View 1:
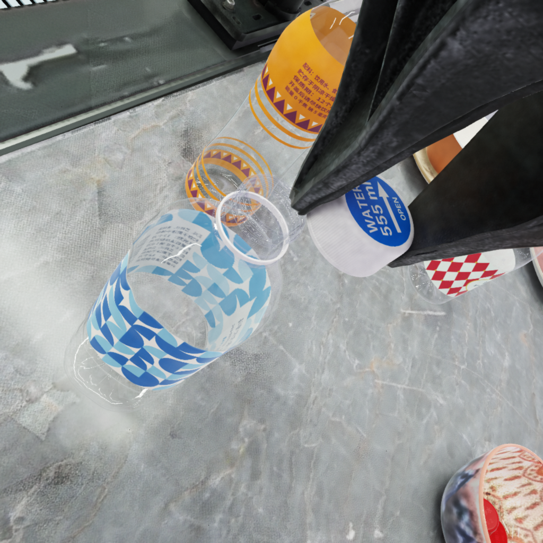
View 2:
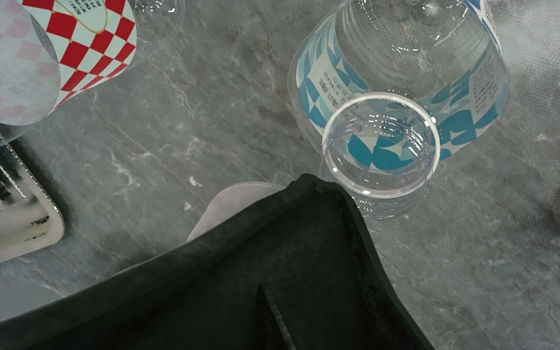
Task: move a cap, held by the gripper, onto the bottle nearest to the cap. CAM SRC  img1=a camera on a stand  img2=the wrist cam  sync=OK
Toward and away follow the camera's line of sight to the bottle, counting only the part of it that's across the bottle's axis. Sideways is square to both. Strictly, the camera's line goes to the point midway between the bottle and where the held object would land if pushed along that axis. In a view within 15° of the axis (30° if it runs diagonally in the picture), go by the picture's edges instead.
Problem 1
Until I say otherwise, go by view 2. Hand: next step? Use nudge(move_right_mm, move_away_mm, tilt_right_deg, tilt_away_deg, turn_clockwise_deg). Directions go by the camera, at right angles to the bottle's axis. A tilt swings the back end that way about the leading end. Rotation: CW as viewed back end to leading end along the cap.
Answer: nudge(16.6, -14.1, 0, 0, 0)
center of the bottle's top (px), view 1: (276, 205)
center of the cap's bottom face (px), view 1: (346, 233)
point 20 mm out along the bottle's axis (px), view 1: (310, 171)
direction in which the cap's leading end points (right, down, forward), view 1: [-0.52, 0.42, 0.74]
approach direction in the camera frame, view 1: [-0.52, 0.42, 0.74]
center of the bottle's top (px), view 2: (369, 177)
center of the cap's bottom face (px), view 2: (267, 239)
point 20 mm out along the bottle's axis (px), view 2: (356, 228)
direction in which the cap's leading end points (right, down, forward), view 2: [0.28, -0.50, 0.82]
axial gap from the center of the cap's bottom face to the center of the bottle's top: 1.69 cm
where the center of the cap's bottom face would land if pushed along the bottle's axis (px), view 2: (287, 198)
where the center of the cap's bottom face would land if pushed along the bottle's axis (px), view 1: (314, 257)
